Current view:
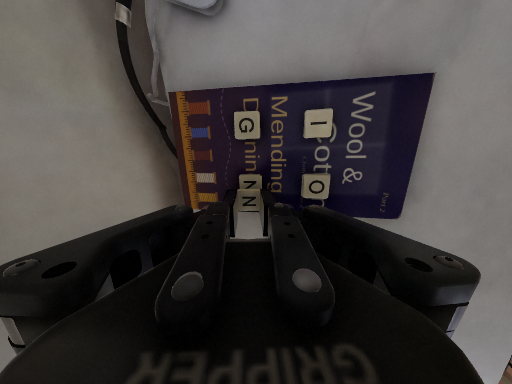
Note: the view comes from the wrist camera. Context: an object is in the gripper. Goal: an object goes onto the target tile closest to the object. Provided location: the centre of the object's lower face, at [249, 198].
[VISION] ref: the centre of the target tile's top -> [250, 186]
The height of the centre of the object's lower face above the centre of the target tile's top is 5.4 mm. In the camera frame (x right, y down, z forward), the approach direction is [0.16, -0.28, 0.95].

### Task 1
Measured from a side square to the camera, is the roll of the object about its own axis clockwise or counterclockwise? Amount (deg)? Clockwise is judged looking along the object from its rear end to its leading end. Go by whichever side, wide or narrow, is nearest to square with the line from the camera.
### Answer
Clockwise, 1°

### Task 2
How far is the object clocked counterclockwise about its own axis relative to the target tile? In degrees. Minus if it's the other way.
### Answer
-3

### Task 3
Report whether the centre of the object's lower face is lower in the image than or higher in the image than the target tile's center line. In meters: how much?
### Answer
Lower, 0.010 m

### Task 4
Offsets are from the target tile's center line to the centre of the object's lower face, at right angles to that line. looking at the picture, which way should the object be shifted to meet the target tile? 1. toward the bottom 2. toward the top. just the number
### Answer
2

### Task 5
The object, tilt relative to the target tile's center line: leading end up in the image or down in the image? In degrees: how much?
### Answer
Unclear from this view: somewhere between 27° up and 7° down. I'd look again from closer, or from another side.

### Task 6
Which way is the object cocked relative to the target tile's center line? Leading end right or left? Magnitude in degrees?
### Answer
Hard to tell from this view: probably between 27° left and 7° right. A closer look or another angle would help.
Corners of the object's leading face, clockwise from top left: [237, 188], [260, 188], [260, 208], [238, 208]
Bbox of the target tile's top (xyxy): [238, 175, 261, 197]
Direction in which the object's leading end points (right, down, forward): [-0.05, -0.45, 0.89]
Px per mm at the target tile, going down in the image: 1.1
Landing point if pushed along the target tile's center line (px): [250, 196]
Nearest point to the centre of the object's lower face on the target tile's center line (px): [248, 187]
